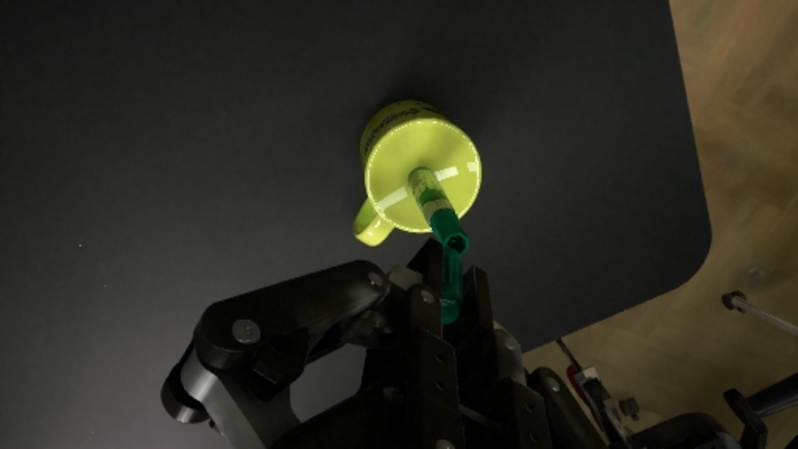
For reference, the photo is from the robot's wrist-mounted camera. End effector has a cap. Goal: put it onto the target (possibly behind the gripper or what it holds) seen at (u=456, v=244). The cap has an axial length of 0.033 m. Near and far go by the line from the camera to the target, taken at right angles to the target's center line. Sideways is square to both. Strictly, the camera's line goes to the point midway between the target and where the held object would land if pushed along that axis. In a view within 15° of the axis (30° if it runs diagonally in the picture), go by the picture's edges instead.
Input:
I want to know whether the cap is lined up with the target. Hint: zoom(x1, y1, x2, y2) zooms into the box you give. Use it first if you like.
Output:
zoom(350, 190, 510, 350)
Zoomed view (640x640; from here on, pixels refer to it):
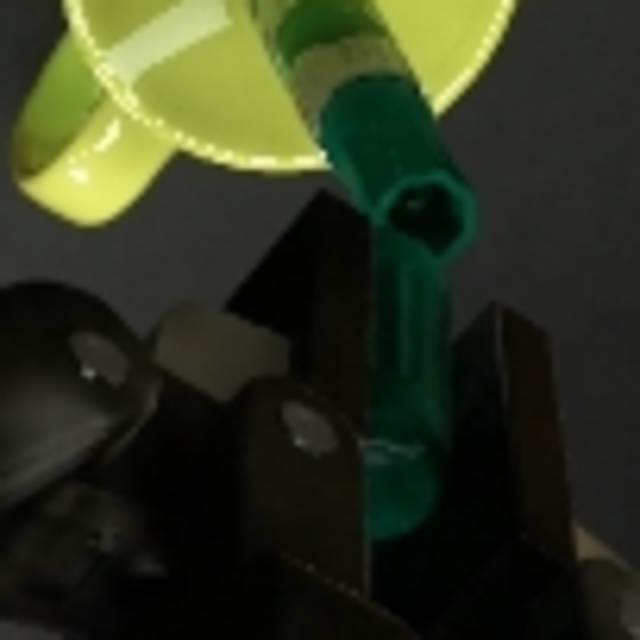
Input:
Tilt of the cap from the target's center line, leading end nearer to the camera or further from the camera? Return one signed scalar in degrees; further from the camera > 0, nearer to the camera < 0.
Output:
-1
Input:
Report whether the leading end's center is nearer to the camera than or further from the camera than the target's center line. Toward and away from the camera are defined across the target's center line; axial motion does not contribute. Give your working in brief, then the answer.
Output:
Leading end at (368, 294), target at (424, 220)
Gap along the axis ≈ 25.9 mm
Pushed straight on, it lands at (326, 198)
Its miss has a component of 62.0 px nearer to the camera
Scale that way ≈ 7.63 px/mm
Offset = 62.0 / 7.63 = 8.1 mm
So: Nearer
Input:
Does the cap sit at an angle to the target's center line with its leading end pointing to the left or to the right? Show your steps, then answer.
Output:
Leading end at (368, 294)
30 mm back along its center line: (369, 468)
If it were straight, that would be at (429, 438)
The difference has a component of 68.4 px to the left
At about 11.0 px/mm, that's 68.4 / 11.0 = 6.2 mm
Its tail end leans asin(6.2 / 30) = 12° that way, so its leading end points to the right
So: Right
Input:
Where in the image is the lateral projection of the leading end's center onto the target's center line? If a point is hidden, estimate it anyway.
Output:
(477, 317)
